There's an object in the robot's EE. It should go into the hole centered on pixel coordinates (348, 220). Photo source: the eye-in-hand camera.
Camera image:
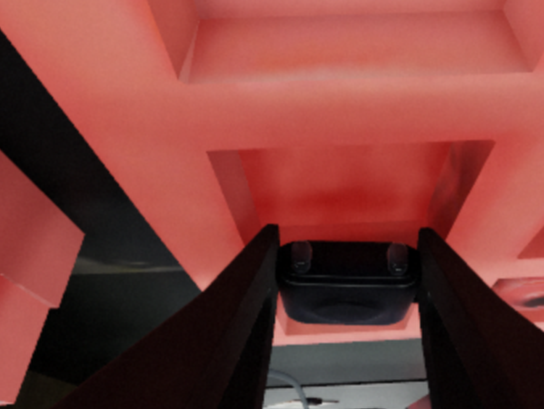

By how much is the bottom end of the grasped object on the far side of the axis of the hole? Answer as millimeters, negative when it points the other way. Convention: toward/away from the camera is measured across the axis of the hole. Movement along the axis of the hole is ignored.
28
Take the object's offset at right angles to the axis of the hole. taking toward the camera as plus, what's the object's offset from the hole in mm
-28 mm
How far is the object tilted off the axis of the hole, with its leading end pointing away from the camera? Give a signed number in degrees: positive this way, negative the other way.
1
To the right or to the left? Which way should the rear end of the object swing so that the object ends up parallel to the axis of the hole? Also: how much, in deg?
4° right
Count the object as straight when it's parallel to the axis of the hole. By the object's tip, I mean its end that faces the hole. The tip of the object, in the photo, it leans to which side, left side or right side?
right
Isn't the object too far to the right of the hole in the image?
No
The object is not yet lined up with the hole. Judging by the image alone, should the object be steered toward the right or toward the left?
Toward the right
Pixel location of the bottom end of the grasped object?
[346, 270]
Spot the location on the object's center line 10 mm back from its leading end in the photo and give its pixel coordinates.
[346, 311]
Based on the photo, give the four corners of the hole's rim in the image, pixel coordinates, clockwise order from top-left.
[202, 148], [498, 137], [434, 263], [254, 272]
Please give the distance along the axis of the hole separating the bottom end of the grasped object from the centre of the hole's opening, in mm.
1
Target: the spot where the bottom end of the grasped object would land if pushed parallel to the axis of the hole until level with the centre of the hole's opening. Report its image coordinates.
[346, 264]
